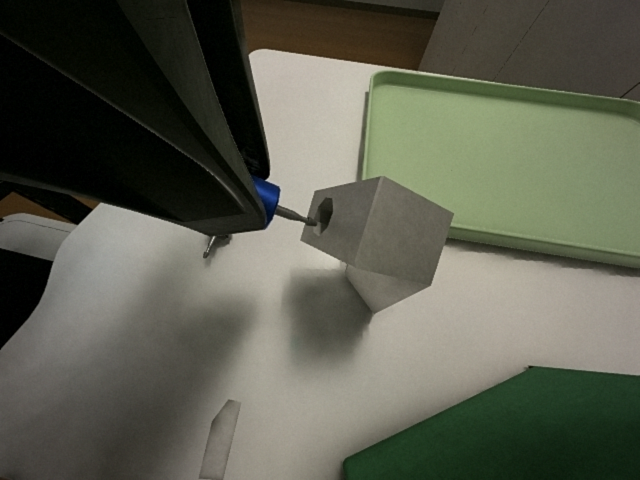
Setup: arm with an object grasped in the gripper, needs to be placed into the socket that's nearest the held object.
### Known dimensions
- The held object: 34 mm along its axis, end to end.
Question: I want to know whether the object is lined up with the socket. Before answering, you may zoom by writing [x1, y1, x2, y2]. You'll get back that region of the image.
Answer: [240, 180, 360, 300]
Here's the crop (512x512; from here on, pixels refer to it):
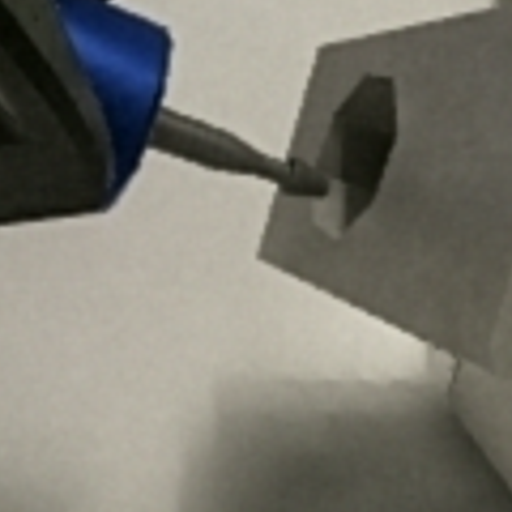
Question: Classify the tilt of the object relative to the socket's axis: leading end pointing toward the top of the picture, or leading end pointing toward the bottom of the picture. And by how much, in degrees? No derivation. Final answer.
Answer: 2° down
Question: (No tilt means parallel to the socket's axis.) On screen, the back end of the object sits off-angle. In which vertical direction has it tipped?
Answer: Up
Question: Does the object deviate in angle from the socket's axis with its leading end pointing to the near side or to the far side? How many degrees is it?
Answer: 0°
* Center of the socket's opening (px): (351, 155)
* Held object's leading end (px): (327, 189)
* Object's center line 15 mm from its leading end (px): (186, 138)
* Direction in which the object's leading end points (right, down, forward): [0.86, 0.28, 0.43]
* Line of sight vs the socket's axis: 66°
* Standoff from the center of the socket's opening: 0.9 mm
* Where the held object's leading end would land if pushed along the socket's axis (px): (335, 192)
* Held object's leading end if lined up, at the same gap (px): (343, 152)
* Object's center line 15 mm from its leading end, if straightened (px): (184, 143)
